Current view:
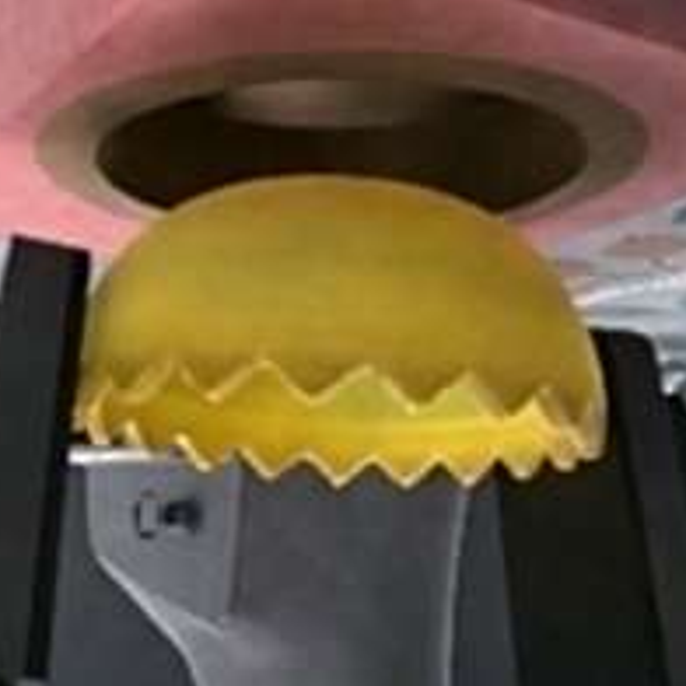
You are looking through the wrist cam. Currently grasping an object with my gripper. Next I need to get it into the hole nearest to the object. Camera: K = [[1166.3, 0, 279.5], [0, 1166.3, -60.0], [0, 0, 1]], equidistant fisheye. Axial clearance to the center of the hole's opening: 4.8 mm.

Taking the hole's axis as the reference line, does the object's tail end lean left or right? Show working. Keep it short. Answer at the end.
Leading end at [343, 221]
20 mm back along its center line: [328, 434]
If it were straight, that would be at [344, 437]
The difference has a component of 15.5 px left
At about 11.56 px/mm, that's 15.5 / 11.56 = 1.3 mm
Its tail end leans asin(1.3 / 20) = 4° that way, so its leading end points right
=> Left

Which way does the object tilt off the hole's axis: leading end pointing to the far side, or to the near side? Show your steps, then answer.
If it were straight, the object would be seen about 75° from end-on
It's seen about 70° from end-on
Its tail end leans 75 - 70 = 5° to the near side, so its leading end points to the far side
=> Far side
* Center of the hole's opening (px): [342, 172]
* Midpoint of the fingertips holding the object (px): [318, 380]
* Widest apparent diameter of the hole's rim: 492 px
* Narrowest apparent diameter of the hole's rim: 155 px
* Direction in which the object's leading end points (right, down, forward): [0.08, -0.83, 0.55]
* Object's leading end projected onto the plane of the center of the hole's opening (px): [342, 172]
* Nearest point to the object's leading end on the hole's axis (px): [342, 221]
